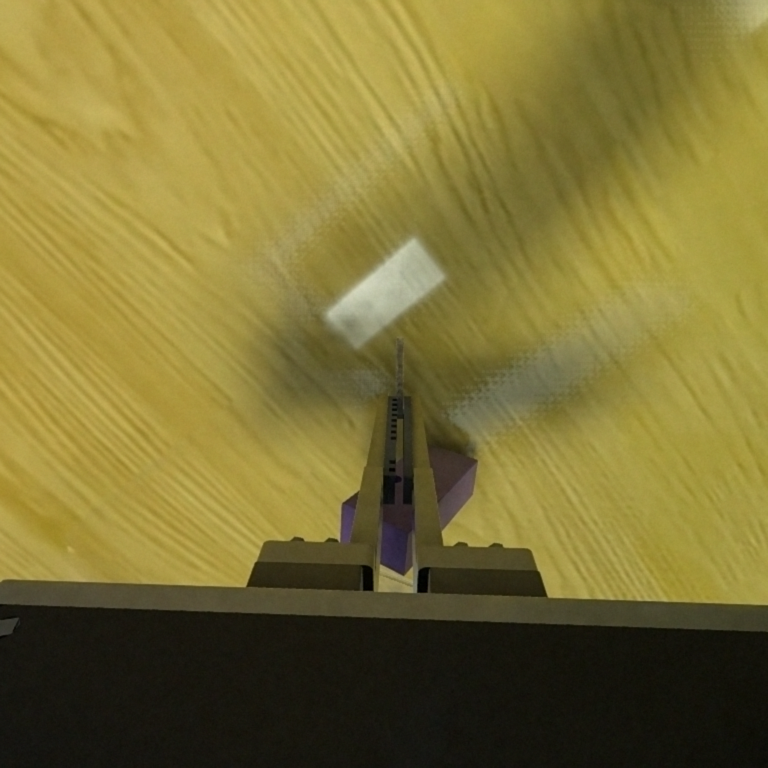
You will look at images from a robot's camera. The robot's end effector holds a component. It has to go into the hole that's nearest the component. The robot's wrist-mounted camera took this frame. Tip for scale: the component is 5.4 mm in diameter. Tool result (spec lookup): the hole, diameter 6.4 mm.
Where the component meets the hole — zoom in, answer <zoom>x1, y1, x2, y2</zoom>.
<zoom>330, 310, 510, 490</zoom>
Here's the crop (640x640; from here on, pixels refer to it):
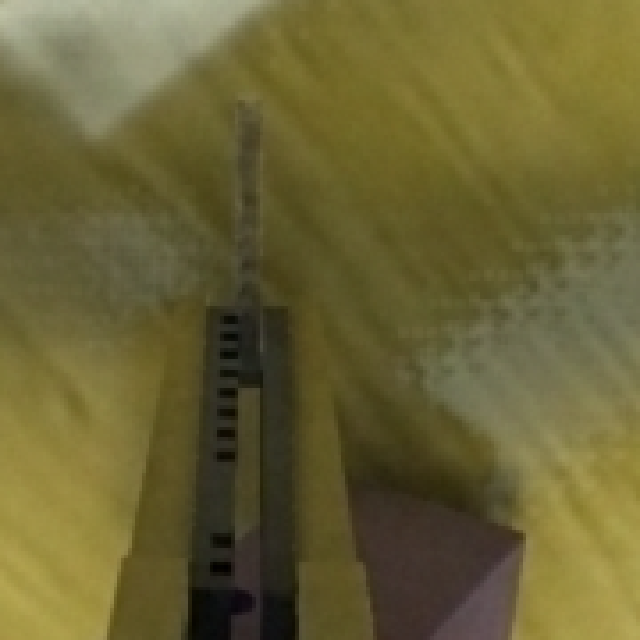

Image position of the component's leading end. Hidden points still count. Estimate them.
(246, 381)

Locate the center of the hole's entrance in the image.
(230, 600)

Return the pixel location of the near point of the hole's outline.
(229, 614)

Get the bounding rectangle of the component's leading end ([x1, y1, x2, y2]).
[223, 370, 268, 392]

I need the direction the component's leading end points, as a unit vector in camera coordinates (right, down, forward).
[0.01, 0.90, 0.43]

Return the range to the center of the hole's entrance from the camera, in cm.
20.3 cm

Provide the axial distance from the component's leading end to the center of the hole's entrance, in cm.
2.8

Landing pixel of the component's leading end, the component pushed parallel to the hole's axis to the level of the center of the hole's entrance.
(229, 585)

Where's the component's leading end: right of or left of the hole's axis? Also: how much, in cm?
0.0 cm

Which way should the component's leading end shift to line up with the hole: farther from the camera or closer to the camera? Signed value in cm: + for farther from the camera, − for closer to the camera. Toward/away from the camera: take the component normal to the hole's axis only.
-0.4

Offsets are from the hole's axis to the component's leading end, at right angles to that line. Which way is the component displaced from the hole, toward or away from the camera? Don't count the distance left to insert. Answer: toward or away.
away

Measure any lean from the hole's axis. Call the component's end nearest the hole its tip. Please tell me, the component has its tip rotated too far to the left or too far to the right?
Too far to the right.

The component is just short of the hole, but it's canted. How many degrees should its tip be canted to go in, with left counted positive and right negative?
+4°

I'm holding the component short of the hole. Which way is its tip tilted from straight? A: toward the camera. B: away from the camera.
B
